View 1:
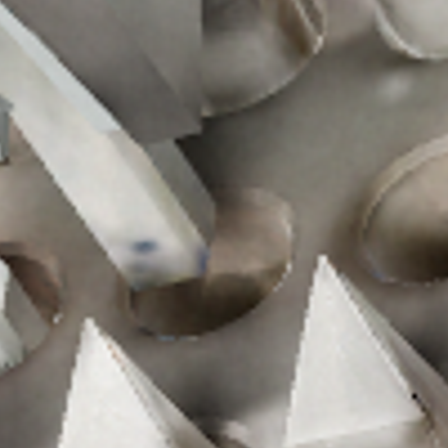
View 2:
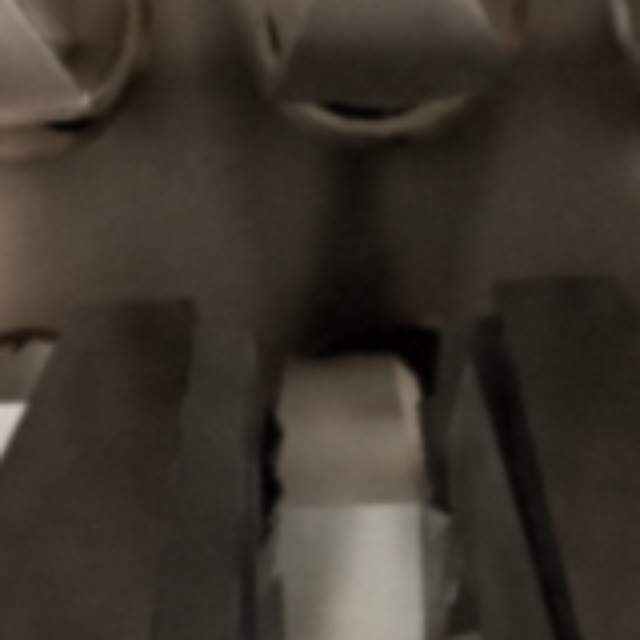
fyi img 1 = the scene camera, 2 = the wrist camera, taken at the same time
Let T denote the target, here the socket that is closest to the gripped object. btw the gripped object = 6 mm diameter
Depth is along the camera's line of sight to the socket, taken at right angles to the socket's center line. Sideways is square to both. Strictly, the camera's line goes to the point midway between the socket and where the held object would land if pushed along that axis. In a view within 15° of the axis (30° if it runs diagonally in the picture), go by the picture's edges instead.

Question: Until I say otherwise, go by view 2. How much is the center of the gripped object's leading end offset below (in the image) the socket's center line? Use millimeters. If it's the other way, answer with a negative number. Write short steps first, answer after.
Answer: Leading end at [352, 417], socket at [396, 450]
Gap along the axis ≈ 0.3 mm
Pushed straight in, it lands at [352, 416]
Its miss has a component of 33.5 px toward the top of the picture
Scale that way ≈ 20.89 px/mm
Offset = 33.5 / 20.89 = 1.6 mm
Final answer: -1.6
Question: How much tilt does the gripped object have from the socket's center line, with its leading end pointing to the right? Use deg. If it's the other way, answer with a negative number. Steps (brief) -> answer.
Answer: Leading end at [352, 417]
20 mm back along its center line: [358, 536]
If it were straight, that would be at [359, 509]
The difference has a component of 1.1 px to the left
At about 27.13 px/mm, that's 1.1 / 27.13 = 0.0 mm
Its rear end leans asin(0.0 / 20) = 0° that way
Final answer: 0
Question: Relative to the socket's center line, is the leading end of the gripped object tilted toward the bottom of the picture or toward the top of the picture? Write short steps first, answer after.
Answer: Leading end at [352, 417]
20 mm back along its center line: [358, 536]
If it were straight, that would be at [359, 509]
The difference has a component of 27.0 px toward the bottom of the picture
At about 26.46 px/mm, that's 27.0 / 26.46 = 1.0 mm
Its rear end leans asin(1.0 / 20) = 3° that way, so its leading end points toward the top of the picture
Final answer: Up
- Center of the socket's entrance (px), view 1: [206, 263]
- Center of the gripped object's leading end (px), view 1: [179, 247]
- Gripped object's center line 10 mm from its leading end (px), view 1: [114, 152]
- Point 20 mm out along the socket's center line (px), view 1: [77, 56]
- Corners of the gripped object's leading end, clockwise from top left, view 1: [142, 222], [224, 203], [216, 272], [134, 291]
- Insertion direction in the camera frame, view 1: [0.36, 0.64, 0.68]
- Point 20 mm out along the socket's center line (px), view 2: [416, 549]
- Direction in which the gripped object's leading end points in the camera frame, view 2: [-0.02, -0.28, 0.96]
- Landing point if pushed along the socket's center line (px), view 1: [181, 250]
